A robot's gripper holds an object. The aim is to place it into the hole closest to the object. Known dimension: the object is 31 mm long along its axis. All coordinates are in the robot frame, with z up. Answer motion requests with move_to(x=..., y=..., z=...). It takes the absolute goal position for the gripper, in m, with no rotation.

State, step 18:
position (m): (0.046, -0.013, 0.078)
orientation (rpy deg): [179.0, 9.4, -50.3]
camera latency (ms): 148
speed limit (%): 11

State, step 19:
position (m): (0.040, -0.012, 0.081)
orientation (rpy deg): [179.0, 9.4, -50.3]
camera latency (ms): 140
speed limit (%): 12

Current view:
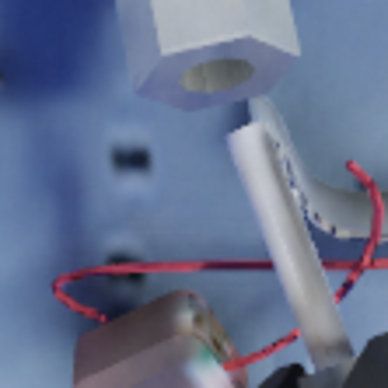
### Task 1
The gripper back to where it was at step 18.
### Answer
move_to(x=0.046, y=-0.013, z=0.078)

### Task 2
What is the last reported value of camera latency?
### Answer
140 ms
